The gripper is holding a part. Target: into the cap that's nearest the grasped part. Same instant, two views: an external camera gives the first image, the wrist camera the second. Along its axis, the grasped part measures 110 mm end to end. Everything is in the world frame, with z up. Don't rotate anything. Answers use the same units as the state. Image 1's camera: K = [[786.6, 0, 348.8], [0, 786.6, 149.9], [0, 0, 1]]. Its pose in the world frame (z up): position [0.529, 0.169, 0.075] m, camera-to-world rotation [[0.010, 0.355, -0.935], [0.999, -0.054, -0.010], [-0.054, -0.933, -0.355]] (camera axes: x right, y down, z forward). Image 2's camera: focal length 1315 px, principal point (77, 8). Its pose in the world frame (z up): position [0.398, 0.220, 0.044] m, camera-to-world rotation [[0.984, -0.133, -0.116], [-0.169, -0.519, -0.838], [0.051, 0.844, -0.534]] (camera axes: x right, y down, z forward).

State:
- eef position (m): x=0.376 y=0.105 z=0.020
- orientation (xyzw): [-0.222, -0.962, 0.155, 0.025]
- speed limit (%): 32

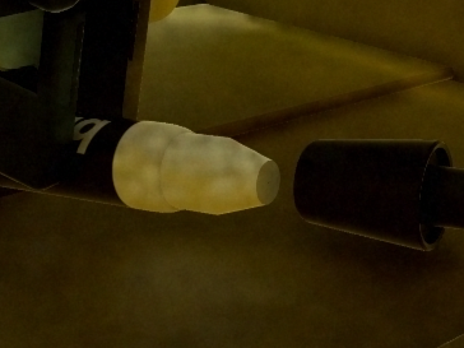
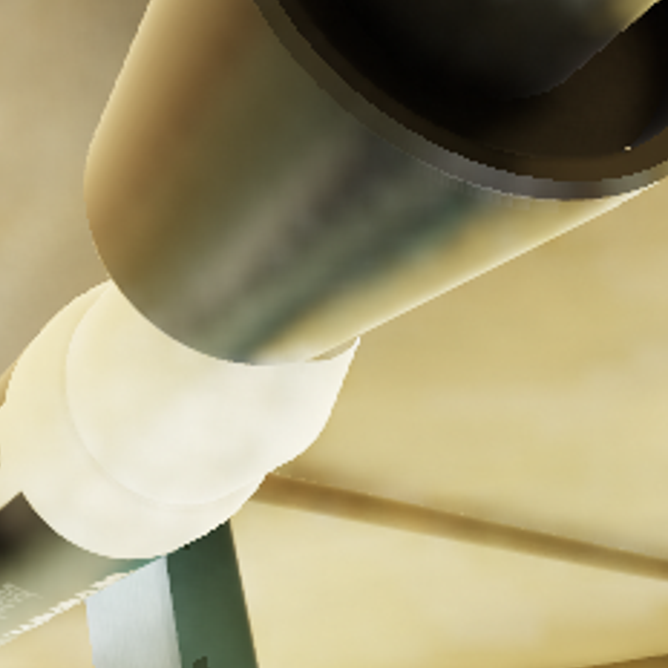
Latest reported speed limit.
32%
